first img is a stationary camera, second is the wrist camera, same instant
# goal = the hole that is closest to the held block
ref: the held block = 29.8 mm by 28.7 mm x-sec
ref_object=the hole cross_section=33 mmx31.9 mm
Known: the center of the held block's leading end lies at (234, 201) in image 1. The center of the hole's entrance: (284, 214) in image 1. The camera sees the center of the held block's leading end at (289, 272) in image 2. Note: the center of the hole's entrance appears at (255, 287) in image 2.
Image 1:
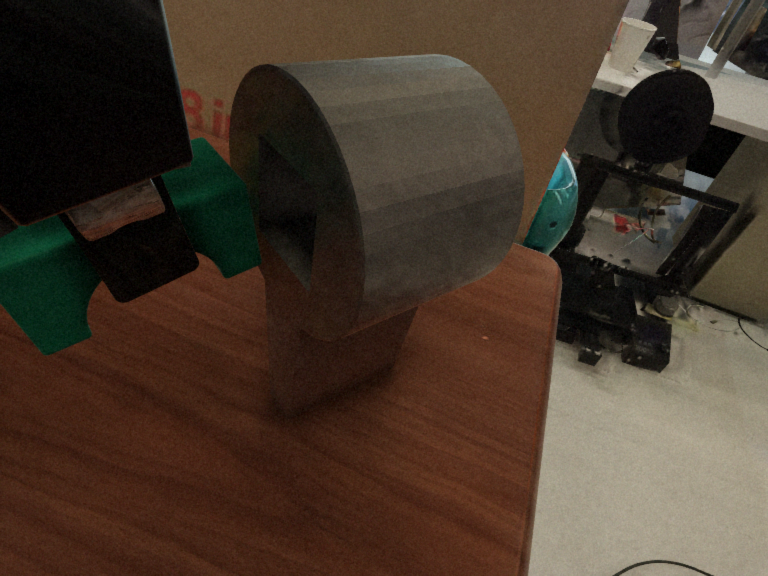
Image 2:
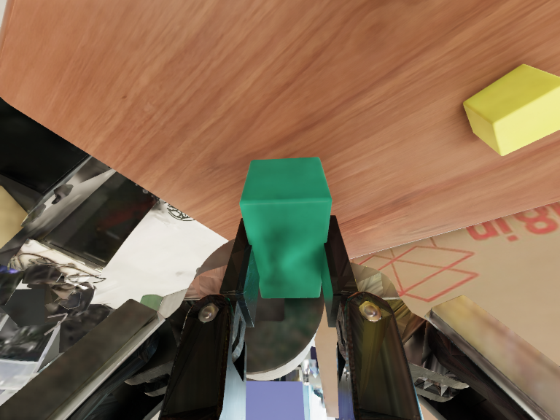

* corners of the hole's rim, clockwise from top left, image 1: (258, 131), (318, 193), (309, 293), (259, 229)
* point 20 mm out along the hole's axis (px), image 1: (213, 231)
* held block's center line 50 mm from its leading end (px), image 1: (48, 267)
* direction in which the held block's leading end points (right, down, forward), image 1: [0.80, -0.41, 0.43]
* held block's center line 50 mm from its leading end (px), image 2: (286, 198)
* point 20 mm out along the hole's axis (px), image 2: (250, 271)
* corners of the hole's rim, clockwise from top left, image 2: (232, 260), (285, 260), (284, 321), (220, 320)
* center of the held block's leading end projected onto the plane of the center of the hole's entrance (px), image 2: (290, 277)
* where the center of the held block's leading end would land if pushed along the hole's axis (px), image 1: (254, 197)
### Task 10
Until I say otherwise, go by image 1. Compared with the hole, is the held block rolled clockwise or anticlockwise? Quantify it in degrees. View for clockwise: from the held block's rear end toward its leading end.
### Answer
anticlockwise, 1.3°
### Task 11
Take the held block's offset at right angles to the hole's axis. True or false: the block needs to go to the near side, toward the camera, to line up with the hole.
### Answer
True
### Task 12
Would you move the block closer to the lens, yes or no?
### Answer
Yes
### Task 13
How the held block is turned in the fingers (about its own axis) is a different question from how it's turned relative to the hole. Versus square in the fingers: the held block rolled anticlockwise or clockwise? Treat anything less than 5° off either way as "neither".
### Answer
neither
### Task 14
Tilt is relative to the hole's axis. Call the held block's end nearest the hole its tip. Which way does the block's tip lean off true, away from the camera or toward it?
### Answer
Toward
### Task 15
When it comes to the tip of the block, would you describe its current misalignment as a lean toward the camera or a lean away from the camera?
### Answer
Toward
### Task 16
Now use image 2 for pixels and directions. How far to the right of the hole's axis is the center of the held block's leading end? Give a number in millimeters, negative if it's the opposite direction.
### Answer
19.7
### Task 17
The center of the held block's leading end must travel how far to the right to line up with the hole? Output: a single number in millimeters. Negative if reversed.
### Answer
-19.7
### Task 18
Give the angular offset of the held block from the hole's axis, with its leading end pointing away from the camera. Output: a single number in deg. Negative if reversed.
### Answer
-8.3
